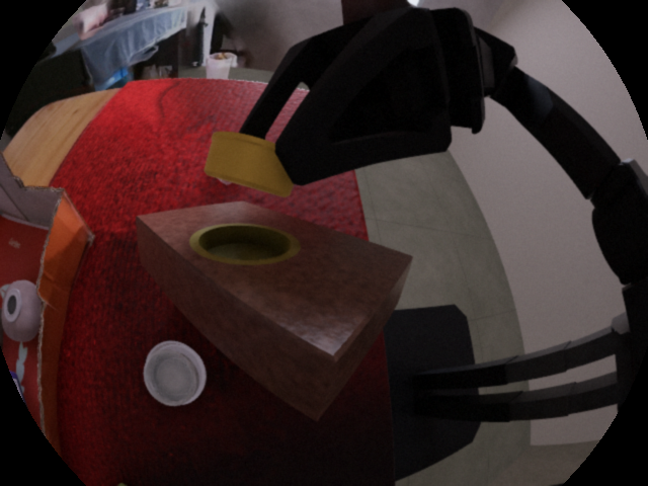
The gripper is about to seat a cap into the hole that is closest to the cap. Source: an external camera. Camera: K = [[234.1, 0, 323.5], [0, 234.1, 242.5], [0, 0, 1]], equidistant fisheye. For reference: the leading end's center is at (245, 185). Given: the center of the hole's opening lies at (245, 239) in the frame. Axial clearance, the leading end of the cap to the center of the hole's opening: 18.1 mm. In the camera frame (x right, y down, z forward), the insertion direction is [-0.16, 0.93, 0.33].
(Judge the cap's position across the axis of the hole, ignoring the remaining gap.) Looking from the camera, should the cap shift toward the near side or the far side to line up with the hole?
Near side
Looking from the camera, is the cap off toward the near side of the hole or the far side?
Far side
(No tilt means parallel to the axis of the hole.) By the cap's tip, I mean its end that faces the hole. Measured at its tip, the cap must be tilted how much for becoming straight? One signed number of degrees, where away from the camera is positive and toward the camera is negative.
+9°
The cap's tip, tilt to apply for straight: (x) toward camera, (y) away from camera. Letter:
y
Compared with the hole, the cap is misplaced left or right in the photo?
Left
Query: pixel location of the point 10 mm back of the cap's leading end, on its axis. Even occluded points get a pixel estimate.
(255, 157)
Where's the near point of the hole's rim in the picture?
(244, 260)
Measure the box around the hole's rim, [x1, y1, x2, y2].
[198, 225, 291, 260]
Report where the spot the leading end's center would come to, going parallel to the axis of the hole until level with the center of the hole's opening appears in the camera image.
(242, 237)
